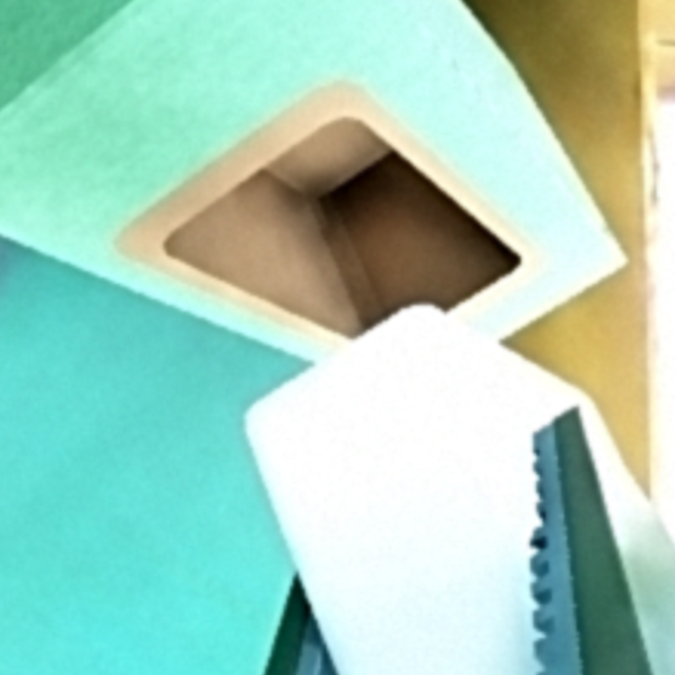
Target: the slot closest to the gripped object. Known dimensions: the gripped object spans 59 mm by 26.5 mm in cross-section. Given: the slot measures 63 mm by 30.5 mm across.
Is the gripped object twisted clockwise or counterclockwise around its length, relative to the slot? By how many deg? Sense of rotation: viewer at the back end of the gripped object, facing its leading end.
Counterclockwise, 1°

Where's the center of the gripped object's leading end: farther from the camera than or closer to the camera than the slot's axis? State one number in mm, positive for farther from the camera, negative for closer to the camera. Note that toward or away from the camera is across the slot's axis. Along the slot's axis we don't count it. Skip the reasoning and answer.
-2.9

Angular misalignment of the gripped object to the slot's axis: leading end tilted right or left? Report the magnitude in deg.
0°

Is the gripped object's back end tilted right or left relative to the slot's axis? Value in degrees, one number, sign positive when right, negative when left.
0

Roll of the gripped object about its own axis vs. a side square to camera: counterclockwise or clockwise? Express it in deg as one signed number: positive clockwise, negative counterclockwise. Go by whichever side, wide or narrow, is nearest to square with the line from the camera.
-19

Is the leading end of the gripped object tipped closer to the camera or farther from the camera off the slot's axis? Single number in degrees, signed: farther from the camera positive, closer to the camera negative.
1

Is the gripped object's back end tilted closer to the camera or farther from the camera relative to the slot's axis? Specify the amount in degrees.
Closer, 1°

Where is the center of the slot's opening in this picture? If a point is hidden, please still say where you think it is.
(366, 256)

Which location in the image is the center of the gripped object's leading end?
(435, 396)

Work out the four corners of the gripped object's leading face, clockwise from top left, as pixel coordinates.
(234, 405), (416, 289), (582, 388), (448, 465)

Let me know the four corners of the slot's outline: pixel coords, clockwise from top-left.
(150, 247), (347, 108), (528, 262), (380, 353)

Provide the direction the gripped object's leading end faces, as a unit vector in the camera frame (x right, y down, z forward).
[-0.39, -0.82, 0.42]

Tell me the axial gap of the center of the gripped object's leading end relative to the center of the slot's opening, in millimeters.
25.0 mm

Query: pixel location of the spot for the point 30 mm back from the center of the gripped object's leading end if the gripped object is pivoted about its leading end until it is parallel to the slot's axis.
(531, 602)

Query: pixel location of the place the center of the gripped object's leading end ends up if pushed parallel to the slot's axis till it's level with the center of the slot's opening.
(367, 245)

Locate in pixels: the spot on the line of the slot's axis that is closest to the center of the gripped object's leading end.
(434, 405)
